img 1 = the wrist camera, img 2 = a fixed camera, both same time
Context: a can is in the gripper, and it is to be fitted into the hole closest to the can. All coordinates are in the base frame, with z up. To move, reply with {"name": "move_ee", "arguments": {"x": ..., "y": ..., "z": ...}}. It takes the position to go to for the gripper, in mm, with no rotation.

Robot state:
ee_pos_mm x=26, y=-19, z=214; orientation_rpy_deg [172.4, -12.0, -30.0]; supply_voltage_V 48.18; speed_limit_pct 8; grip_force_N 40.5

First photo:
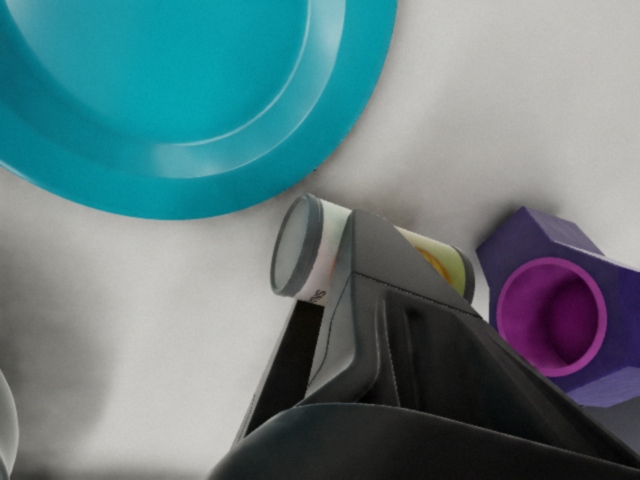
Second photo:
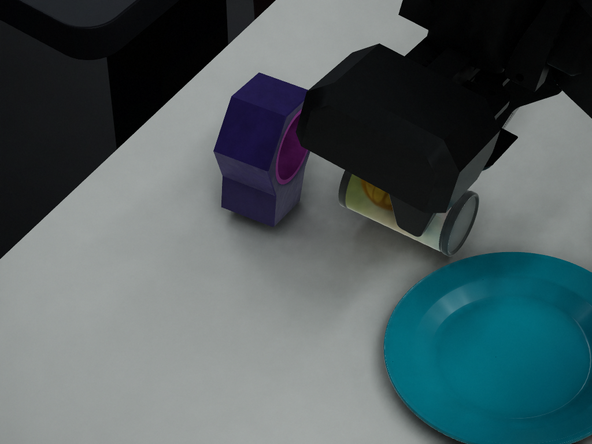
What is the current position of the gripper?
x=26, y=-19, z=214
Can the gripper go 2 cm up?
{"name": "move_ee", "arguments": {"x": 26, "y": -19, "z": 234}}
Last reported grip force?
40.5 N
